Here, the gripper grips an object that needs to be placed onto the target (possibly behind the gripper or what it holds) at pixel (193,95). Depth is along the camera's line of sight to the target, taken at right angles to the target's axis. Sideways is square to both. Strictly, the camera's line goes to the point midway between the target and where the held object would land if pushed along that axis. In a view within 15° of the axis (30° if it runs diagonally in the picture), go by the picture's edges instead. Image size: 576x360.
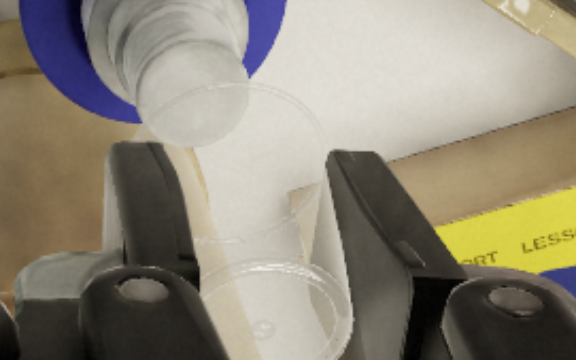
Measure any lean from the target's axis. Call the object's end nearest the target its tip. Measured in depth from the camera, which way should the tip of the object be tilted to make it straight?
Away from the camera
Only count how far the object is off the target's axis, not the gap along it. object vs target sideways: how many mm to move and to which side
1 mm, left
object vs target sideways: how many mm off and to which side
1 mm, right
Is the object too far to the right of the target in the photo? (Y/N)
Y
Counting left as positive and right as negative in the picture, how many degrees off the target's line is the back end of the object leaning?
6°
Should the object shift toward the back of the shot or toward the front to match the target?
Toward the front
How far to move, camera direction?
3 mm toward the camera.
